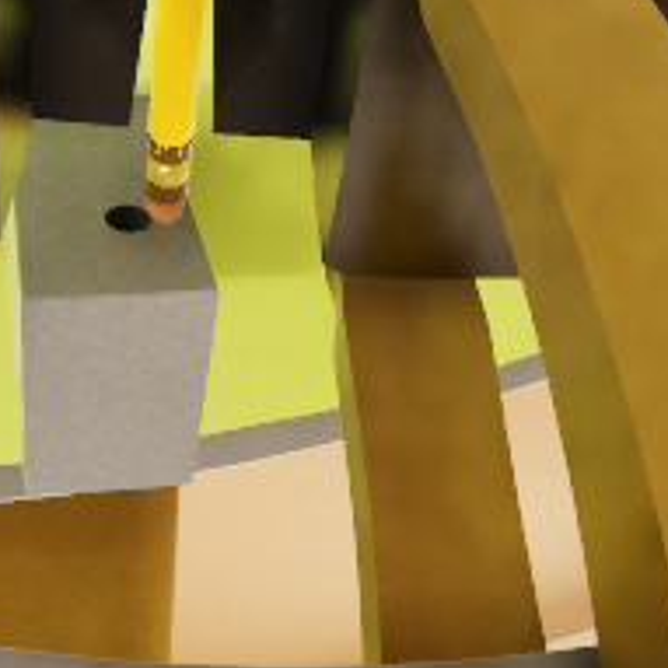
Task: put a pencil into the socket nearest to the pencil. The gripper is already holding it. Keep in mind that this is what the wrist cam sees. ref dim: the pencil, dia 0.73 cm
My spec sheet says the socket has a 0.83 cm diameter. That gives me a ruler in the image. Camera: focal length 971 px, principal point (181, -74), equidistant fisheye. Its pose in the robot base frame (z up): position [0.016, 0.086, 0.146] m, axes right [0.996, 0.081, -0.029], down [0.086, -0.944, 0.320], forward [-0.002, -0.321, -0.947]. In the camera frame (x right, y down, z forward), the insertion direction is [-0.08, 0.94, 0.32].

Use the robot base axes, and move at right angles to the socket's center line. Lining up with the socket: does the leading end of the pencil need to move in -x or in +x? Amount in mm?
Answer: 6.3 mm -x
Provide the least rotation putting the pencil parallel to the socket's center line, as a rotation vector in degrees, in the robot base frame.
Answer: [-7, 0, -1]
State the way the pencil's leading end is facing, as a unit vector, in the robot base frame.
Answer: [0.01, -0.99, -0.13]
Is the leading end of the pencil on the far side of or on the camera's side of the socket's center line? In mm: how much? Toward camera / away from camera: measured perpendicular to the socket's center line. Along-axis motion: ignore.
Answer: 2.1 mm to the camera's side
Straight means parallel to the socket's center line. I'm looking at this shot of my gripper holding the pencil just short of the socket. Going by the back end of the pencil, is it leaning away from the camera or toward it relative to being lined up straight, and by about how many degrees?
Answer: Toward the camera, 7°
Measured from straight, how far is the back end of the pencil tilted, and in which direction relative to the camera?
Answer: 7°, toward the camera
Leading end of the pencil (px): (164, 214)
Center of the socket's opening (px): (128, 218)
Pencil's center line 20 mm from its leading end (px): (171, 123)
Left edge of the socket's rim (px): (104, 216)
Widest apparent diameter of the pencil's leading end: 36 px
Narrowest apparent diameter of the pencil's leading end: 24 px
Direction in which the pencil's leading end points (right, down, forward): [-0.06, 0.90, 0.44]
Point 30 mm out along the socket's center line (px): (138, 67)
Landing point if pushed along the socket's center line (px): (163, 228)
